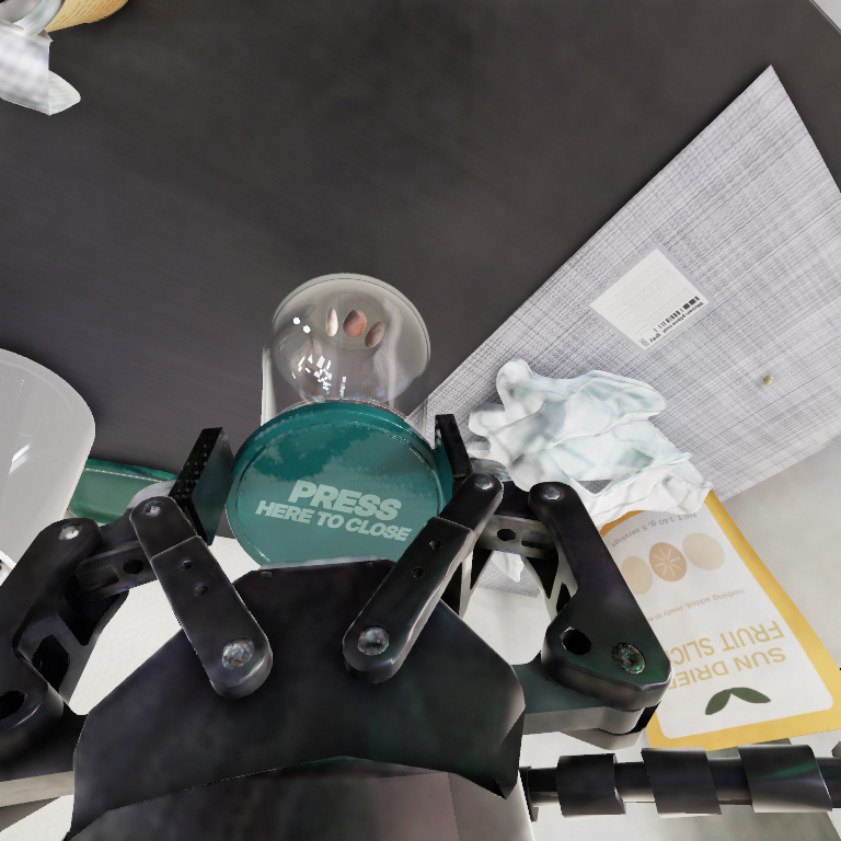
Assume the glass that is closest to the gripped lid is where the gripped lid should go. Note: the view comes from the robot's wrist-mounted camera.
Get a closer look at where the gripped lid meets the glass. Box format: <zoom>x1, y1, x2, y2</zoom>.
<zoom>180, 300, 540, 660</zoom>
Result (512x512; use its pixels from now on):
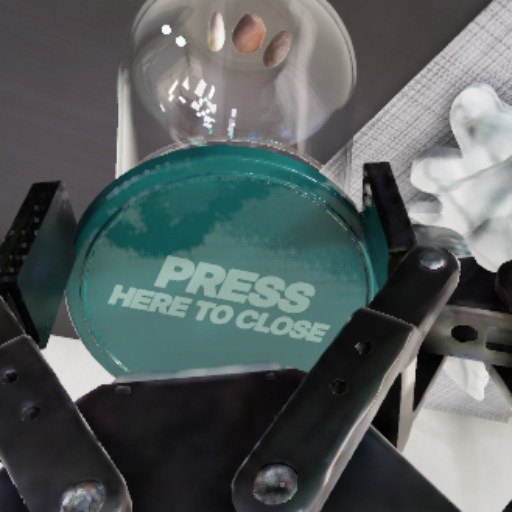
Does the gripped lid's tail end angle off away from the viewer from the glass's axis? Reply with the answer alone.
no
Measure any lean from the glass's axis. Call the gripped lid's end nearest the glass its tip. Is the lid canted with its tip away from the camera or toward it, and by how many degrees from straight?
Tip away from the camera, 19°
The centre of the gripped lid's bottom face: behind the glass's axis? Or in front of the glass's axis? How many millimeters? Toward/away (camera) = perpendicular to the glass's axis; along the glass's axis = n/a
0.4 mm in front
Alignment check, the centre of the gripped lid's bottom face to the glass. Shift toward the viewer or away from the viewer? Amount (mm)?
0.4 mm away
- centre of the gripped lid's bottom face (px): (228, 284)
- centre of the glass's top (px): (234, 221)
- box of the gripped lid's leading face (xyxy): [67, 144, 380, 398]
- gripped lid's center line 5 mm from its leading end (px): (227, 295)
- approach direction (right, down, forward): [-0.07, -0.72, 0.69]
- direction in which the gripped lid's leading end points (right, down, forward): [-0.11, -0.45, 0.89]
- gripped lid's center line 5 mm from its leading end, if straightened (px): (227, 299)
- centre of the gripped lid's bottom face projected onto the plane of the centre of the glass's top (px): (232, 220)
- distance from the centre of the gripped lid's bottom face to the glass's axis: 0.6 mm
